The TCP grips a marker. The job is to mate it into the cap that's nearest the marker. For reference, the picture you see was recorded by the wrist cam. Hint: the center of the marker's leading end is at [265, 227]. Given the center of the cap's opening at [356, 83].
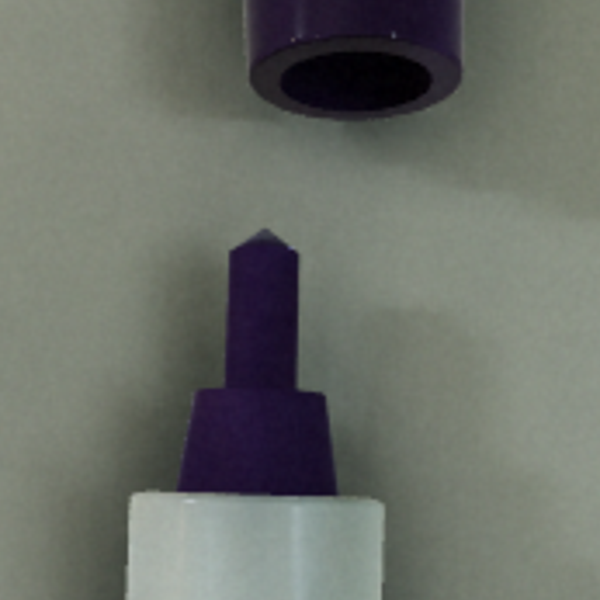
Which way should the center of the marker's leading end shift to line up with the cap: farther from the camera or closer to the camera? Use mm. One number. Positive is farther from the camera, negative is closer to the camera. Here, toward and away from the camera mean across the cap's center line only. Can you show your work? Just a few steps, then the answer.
Leading end at [265, 227], cap at [356, 83]
Gap along the axis ≈ 10.4 mm
Pushed straight in, it lands at [267, 91]
Its miss has a component of 8.2 px farther from the camera
Scale that way ≈ 5.31 px/mm
Offset = 8.2 / 5.31 = 1.5 mm
=> -1.5

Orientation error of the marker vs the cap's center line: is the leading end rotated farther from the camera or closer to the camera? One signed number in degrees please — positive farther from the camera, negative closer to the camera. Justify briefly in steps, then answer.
If it were straight, the marker would be seen about 75° from end-on
It's seen about 74° from end-on
Its tail end leans 75 - 74 = 1° closer to the camera, so its leading end points farther from the camera
=> +1

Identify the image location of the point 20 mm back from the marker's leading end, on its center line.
[256, 512]

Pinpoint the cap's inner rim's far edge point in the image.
[353, 111]

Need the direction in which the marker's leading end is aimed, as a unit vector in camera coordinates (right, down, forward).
[0.03, -0.92, 0.38]
